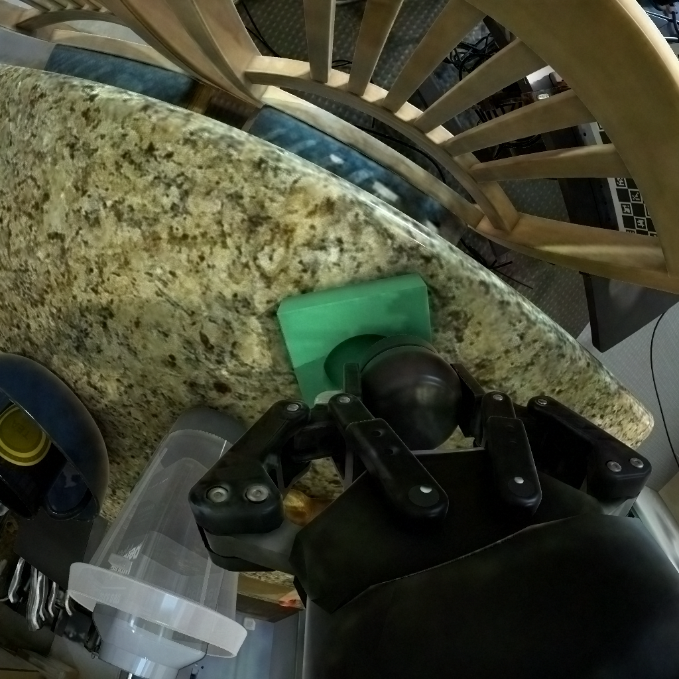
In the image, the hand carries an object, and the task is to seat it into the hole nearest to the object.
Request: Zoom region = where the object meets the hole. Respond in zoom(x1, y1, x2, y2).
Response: zoom(280, 260, 520, 500)
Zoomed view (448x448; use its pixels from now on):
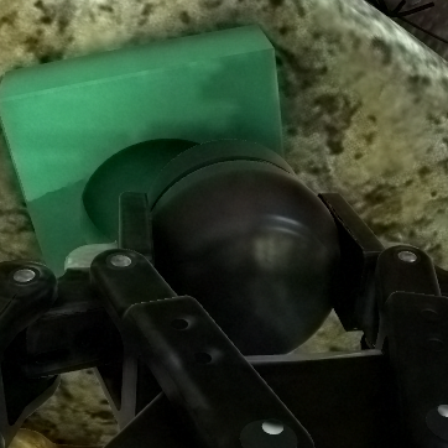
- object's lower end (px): (224, 214)
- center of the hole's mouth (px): (165, 215)
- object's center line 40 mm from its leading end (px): (249, 296)
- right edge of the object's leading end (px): (303, 197)
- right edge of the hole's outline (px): (250, 199)
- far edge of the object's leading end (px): (234, 279)
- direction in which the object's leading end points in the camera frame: [0.01, -0.39, 0.92]
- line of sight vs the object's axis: 30.5°
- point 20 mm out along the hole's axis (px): (170, 255)
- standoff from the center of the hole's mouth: 12 mm
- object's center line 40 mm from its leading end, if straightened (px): (248, 307)
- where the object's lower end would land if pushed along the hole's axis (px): (218, 192)

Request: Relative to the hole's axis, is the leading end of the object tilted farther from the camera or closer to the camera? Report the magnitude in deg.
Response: farther, 4.9°

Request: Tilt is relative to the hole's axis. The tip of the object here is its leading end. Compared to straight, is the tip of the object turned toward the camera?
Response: No

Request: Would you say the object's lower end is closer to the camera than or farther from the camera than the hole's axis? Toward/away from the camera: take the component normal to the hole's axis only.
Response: closer

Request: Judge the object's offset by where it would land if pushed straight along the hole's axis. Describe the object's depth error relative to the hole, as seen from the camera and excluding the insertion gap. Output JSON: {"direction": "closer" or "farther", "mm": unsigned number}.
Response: {"direction": "closer", "mm": 5}
